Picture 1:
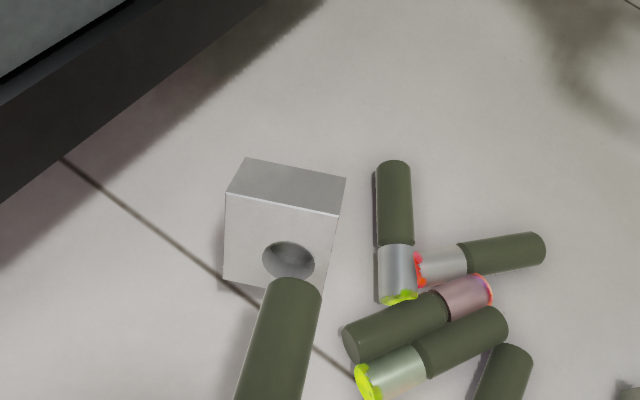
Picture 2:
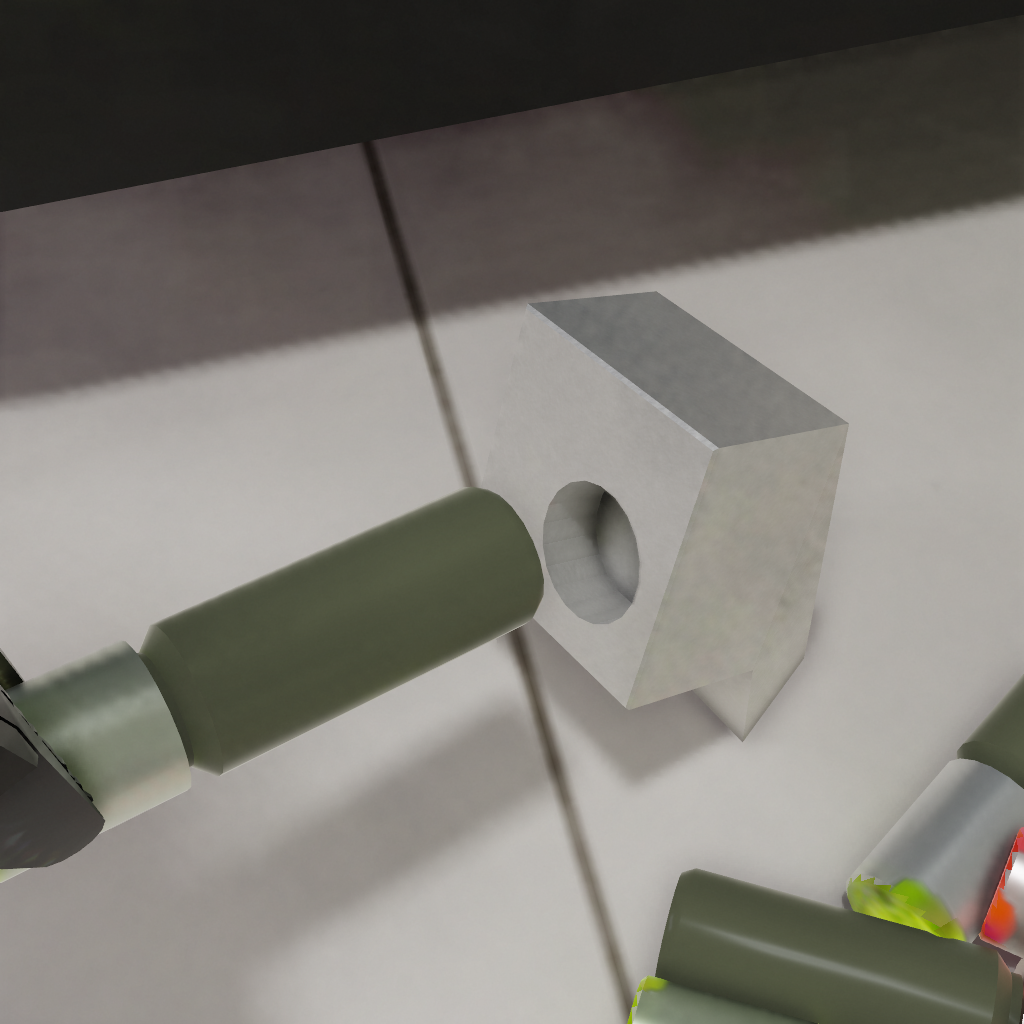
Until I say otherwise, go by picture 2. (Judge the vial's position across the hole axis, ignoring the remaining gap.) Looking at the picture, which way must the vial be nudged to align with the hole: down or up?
Down
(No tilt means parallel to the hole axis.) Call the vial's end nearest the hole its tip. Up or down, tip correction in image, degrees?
Down 11°
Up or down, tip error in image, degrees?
Up 11°
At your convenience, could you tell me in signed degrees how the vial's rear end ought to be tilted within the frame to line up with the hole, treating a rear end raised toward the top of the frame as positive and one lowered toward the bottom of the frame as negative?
+11°
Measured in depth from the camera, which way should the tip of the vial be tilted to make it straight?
Away from the camera
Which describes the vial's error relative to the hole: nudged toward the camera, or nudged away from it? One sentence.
It's nudged toward the camera.
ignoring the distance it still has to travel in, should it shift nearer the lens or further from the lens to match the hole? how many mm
further from the lens, 11.0 mm
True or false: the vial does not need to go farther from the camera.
False
